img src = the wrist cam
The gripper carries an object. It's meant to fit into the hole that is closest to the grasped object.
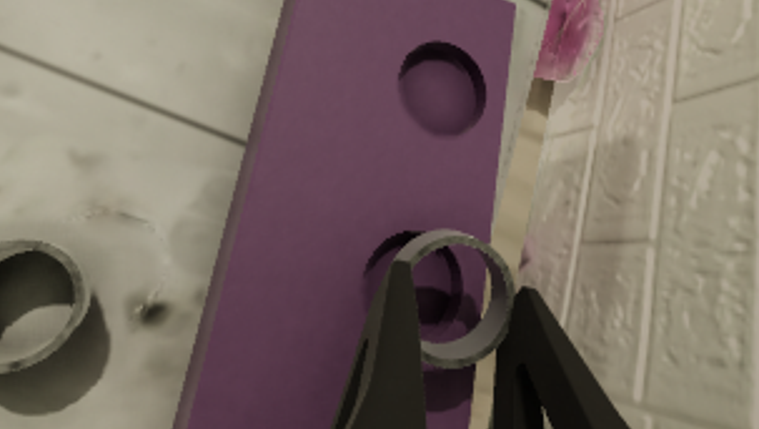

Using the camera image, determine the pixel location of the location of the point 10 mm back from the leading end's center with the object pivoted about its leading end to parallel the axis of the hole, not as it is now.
[463, 291]
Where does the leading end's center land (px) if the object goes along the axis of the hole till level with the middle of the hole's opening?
[414, 287]
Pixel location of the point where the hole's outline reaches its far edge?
[462, 291]
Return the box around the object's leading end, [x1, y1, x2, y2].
[384, 229, 498, 351]
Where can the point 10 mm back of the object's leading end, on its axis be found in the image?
[454, 300]
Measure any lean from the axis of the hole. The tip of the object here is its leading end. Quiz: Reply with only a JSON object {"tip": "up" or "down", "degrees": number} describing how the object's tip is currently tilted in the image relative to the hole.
{"tip": "up", "degrees": 11}
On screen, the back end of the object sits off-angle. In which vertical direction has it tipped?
Down
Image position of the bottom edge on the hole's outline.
[408, 346]
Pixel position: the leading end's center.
[442, 289]
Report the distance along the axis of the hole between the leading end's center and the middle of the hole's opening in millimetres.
16 mm
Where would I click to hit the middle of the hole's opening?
[414, 287]
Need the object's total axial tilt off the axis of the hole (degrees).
15°
